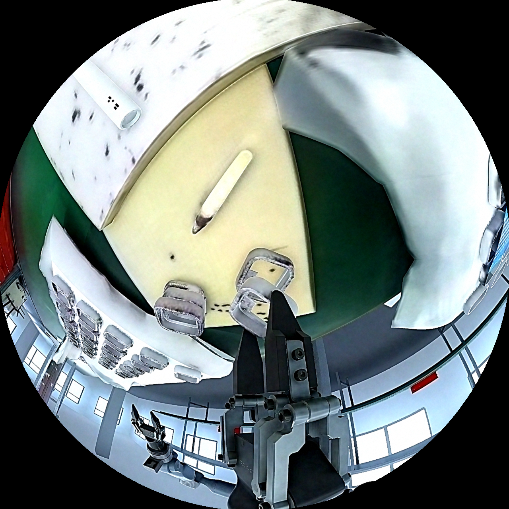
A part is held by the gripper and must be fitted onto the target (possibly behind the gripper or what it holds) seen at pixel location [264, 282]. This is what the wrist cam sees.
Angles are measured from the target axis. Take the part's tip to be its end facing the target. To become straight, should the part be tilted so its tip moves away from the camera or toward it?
It should be tilted so its tip moves toward the camera.
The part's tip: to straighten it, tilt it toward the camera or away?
Toward, by 2.6°.
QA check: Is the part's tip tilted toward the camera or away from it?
The tip is tilted 2.6° away from the camera.
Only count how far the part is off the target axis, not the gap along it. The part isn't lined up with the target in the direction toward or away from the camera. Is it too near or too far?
Too far
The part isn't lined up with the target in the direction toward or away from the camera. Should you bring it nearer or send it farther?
Nearer
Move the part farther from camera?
No
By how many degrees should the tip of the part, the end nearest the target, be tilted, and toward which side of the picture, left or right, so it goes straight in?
27.0° to the left
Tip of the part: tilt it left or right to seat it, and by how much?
Left by 27.0°
